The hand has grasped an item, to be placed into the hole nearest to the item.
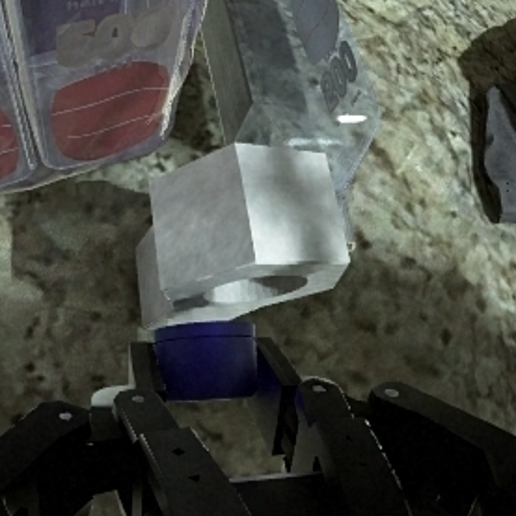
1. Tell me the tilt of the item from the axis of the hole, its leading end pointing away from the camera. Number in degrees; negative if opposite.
-1
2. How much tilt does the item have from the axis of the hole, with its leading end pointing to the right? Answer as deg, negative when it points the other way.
3
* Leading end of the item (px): [203, 329]
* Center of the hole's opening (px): [256, 290]
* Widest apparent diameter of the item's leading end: 102 px
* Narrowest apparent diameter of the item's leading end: 14 px
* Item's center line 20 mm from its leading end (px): [206, 394]
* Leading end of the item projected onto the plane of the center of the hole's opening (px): [199, 297]
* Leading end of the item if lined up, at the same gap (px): [260, 322]
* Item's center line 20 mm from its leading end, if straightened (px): [210, 394]
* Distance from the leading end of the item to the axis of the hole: 18 mm
